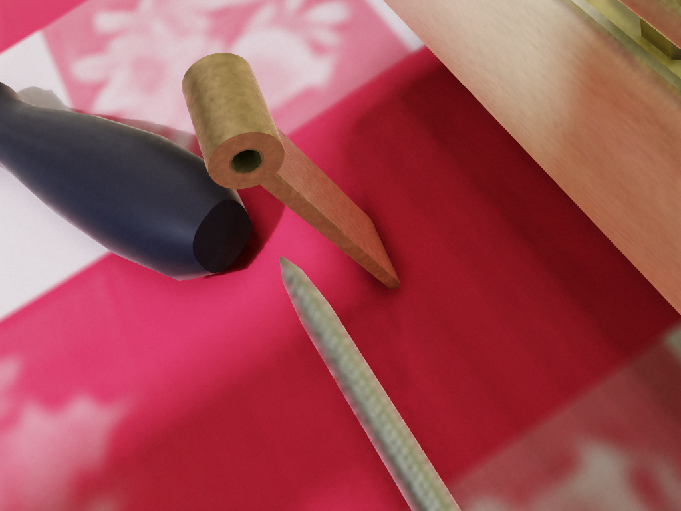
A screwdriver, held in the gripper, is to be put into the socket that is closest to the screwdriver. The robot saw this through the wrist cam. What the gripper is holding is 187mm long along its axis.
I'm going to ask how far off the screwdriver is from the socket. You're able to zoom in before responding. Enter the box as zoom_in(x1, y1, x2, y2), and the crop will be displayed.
zoom_in(70, 20, 490, 440)
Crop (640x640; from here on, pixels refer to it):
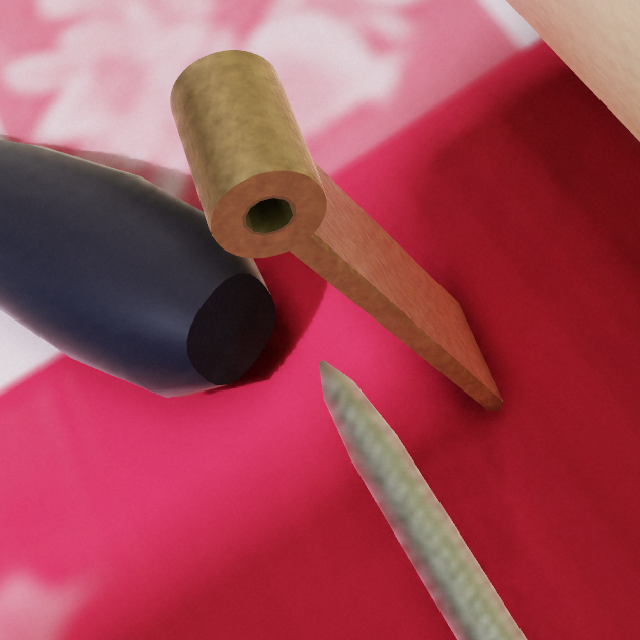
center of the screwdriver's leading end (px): (322, 363)
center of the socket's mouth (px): (269, 215)
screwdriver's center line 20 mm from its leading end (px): (414, 512)
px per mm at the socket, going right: 9.5
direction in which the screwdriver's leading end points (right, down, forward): [-0.43, -0.63, 0.65]
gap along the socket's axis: 21 mm
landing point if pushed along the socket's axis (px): (265, 205)
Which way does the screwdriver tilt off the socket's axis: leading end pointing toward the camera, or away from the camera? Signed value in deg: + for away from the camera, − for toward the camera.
8
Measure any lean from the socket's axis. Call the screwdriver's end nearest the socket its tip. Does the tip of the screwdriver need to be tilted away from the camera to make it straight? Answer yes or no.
no
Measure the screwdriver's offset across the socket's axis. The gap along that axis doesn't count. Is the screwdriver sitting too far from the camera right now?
No
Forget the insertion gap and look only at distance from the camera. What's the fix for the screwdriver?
Move it away from the camera.
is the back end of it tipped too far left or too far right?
right
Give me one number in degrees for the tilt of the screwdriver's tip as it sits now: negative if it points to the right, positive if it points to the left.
+9°
